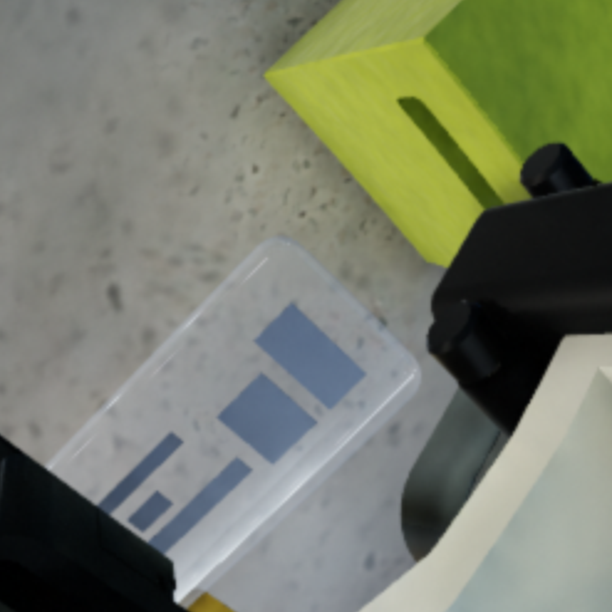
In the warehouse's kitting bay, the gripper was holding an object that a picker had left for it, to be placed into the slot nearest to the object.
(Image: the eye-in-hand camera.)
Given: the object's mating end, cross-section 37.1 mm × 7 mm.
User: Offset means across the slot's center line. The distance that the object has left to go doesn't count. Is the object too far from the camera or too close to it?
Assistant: Too close to the camera, by 6 mm.
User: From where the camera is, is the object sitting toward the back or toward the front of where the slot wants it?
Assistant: front
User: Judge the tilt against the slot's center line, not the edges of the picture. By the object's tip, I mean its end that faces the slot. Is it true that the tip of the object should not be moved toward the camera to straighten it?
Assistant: Yes
